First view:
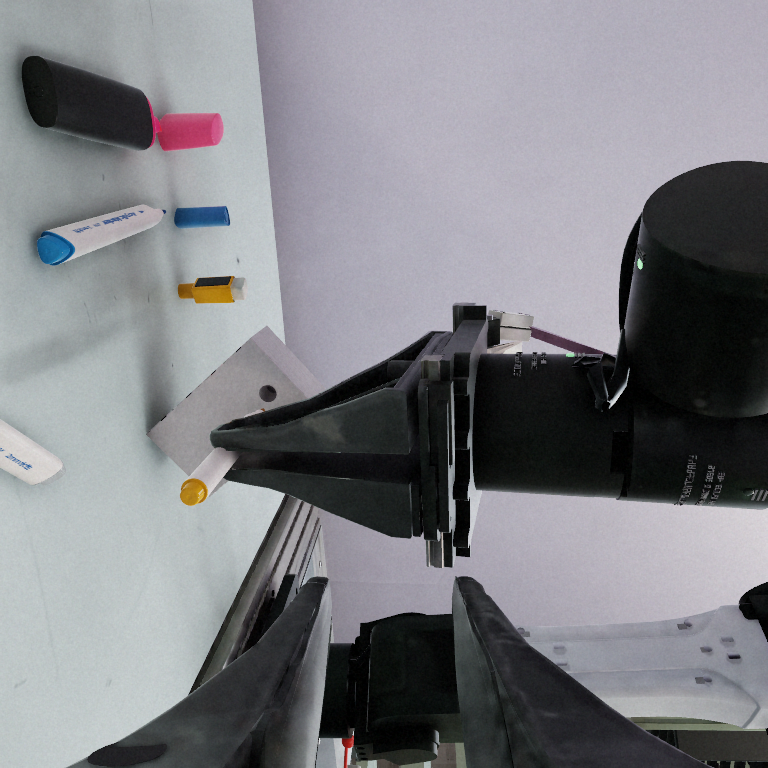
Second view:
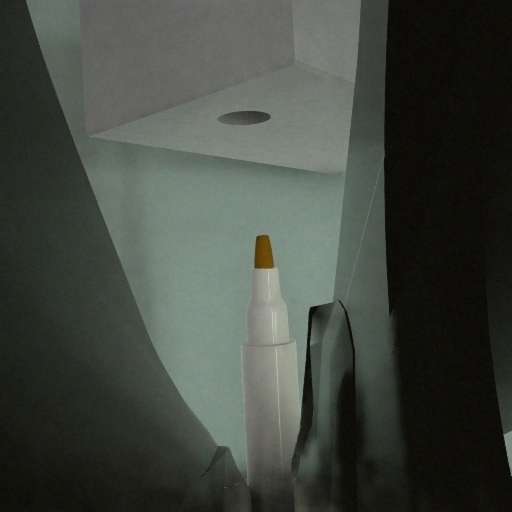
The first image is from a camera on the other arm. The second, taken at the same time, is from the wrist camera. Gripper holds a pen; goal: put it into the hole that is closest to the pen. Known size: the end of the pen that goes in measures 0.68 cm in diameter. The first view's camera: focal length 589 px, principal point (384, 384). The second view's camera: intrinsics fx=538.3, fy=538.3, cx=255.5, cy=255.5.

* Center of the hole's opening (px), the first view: (267, 393)
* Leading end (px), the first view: (263, 410)
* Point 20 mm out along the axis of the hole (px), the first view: (257, 406)
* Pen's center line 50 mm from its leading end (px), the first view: (227, 451)
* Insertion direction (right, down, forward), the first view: [0.06, -0.28, 0.96]
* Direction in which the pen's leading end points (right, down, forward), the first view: [0.08, -0.28, 0.96]
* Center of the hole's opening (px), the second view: (244, 118)
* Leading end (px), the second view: (262, 235)
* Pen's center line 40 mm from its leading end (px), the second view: (275, 480)
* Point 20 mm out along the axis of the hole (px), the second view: (250, 237)
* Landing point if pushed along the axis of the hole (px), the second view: (255, 113)
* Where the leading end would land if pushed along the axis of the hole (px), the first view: (273, 397)
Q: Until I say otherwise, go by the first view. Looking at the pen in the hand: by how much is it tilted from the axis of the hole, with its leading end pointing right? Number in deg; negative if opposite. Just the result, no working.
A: 1
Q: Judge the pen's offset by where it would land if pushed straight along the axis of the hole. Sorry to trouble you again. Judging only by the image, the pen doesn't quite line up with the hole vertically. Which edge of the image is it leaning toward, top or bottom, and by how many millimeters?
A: Bottom, 1.9 mm
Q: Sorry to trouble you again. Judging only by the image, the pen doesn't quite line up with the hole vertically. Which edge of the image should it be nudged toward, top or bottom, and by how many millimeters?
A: Top, 1.9 mm
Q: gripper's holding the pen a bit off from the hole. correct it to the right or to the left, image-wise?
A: to the left
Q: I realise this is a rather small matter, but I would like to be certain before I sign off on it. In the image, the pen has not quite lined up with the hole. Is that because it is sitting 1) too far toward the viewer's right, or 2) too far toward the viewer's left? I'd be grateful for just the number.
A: 1
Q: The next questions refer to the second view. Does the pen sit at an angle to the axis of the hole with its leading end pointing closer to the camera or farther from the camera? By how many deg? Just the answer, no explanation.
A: Closer, 1°
